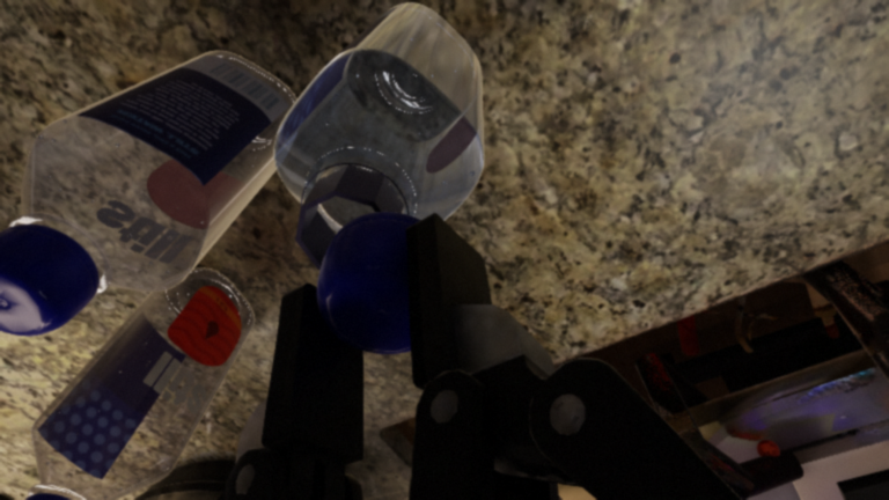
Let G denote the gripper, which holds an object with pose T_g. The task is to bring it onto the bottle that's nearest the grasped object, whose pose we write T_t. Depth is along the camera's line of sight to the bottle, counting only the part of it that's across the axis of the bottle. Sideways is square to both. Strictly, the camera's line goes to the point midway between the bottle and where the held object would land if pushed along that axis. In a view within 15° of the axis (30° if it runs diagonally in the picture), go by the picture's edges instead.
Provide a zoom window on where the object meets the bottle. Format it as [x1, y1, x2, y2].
[250, 120, 550, 420]
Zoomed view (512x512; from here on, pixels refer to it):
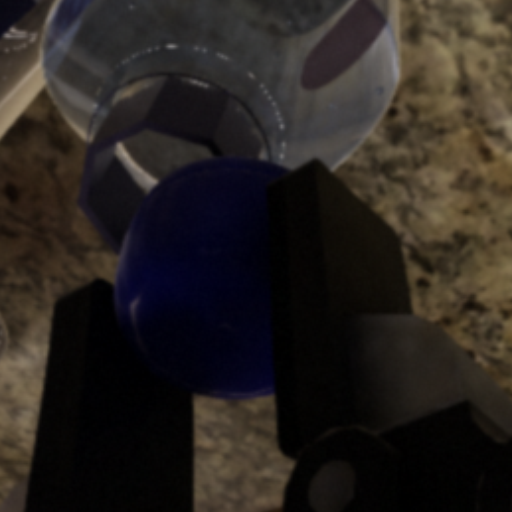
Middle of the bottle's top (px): [162, 199]
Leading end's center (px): [242, 239]
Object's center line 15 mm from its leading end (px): [228, 307]
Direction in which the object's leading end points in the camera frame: [0.04, -0.60, 0.80]
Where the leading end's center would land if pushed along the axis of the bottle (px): [246, 222]
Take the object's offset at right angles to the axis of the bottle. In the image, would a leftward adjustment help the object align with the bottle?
Yes
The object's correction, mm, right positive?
-13.2 mm
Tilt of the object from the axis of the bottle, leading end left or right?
Left
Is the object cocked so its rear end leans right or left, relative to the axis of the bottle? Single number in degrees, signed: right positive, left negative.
+2
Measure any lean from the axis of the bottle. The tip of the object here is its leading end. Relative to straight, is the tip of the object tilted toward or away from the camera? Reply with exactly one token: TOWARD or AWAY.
TOWARD
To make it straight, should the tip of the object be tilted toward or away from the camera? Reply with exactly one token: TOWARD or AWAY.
AWAY
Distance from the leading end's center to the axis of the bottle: 13.2 mm
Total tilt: 5°
